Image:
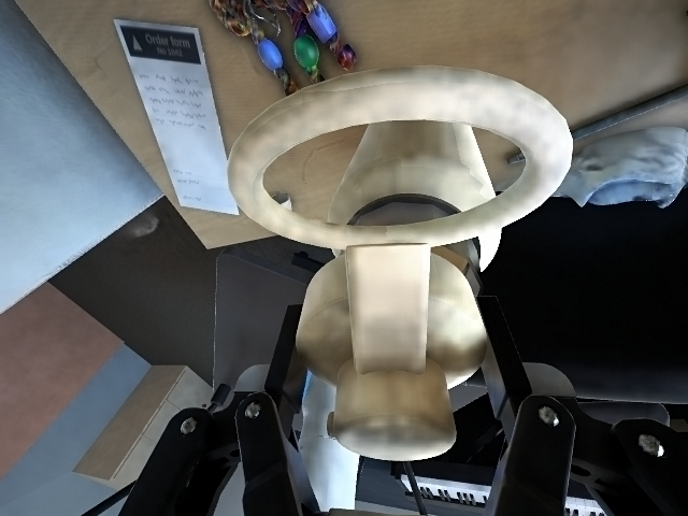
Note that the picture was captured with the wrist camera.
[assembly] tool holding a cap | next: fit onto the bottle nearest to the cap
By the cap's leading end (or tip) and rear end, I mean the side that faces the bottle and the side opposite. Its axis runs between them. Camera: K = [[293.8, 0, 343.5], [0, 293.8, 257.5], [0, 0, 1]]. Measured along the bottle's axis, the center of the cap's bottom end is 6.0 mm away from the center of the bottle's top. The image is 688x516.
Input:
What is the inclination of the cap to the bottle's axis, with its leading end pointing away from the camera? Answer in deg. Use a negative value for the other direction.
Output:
0
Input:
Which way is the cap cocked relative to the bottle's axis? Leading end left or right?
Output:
left
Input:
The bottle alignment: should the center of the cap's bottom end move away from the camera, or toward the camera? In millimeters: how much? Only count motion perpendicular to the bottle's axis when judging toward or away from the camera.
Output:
toward, 4.5 mm
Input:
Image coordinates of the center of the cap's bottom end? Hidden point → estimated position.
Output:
(386,307)
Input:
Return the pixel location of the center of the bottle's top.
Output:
(403,292)
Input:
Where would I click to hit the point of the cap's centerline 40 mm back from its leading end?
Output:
(390,401)
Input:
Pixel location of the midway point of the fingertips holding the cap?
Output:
(386,302)
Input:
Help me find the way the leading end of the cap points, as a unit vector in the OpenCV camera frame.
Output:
[0.08, -0.64, 0.76]
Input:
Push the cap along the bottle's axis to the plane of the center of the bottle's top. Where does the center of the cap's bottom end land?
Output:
(387,297)
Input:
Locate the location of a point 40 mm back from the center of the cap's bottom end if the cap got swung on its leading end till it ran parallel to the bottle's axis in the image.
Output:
(373,399)
